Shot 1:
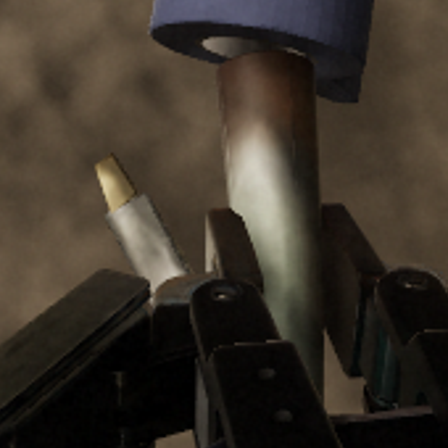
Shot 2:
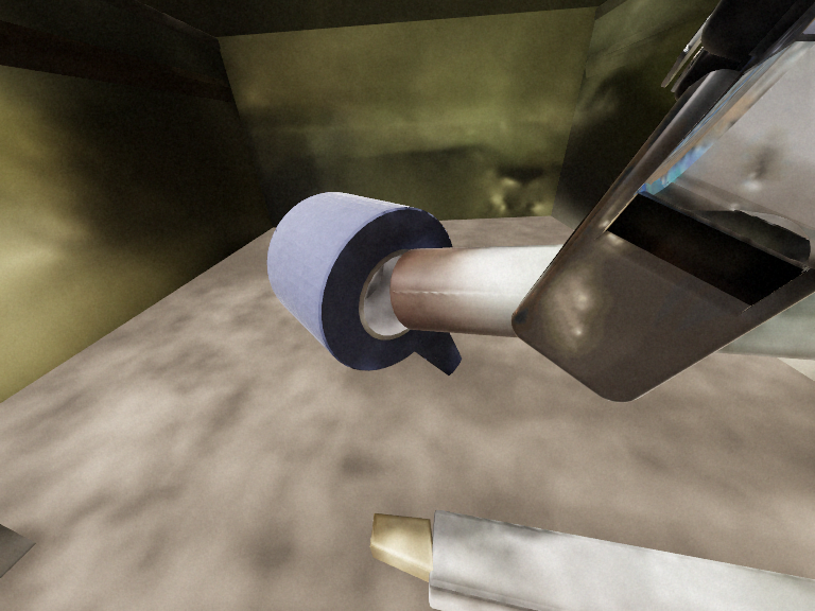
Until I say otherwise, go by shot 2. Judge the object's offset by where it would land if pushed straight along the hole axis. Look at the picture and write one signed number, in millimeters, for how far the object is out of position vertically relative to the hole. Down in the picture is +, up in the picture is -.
-4.0 mm
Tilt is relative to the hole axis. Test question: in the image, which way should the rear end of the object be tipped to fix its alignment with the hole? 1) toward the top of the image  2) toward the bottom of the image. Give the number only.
2
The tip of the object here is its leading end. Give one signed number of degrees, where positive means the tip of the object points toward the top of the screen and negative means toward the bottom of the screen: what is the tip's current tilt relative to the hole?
-19.0
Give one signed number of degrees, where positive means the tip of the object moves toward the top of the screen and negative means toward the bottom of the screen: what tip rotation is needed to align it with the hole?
19.0
